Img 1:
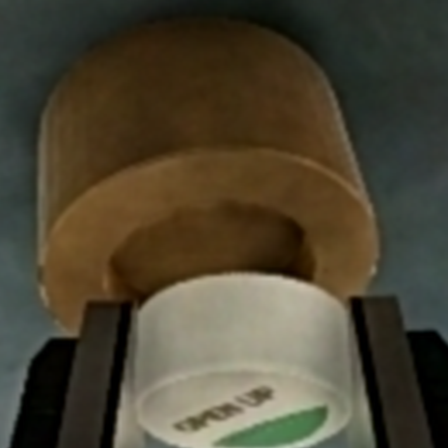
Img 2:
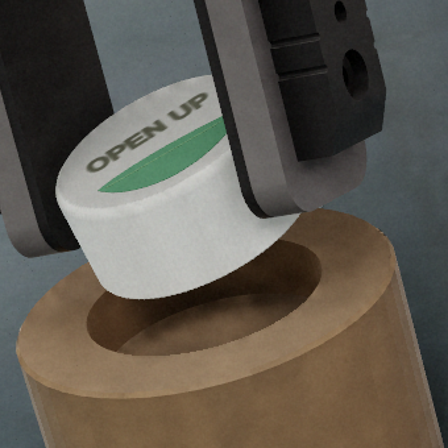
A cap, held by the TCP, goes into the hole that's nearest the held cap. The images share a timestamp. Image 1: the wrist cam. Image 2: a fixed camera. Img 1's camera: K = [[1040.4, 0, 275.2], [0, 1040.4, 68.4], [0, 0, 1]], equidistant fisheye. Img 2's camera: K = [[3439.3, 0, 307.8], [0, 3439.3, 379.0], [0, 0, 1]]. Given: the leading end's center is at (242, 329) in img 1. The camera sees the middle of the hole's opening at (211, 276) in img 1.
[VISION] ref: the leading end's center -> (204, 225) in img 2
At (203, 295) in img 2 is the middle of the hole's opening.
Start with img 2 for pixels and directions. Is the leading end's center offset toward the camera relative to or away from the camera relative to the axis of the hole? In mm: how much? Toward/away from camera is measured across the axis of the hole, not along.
Toward, 1.9 mm

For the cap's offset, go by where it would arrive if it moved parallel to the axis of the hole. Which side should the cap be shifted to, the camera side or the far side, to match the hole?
The far side, 1.9 mm.

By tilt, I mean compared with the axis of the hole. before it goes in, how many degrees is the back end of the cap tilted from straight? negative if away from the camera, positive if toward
+3°

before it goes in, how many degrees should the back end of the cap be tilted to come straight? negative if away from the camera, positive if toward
-3°

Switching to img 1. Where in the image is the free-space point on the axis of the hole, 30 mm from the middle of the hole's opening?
(239, 445)

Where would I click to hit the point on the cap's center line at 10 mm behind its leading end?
(243, 391)

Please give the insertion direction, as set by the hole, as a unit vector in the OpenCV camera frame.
[-0.16, -0.61, 0.78]

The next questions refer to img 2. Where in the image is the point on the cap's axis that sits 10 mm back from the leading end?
(171, 164)

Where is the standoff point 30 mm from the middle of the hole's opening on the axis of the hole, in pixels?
(145, 90)

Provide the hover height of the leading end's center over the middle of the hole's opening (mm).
10.4 mm

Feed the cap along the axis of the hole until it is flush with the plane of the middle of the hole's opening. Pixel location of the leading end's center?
(224, 296)

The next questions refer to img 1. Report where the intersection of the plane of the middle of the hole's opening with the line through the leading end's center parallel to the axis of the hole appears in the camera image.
(232, 275)

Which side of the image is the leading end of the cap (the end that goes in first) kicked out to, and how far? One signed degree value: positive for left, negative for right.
-9°
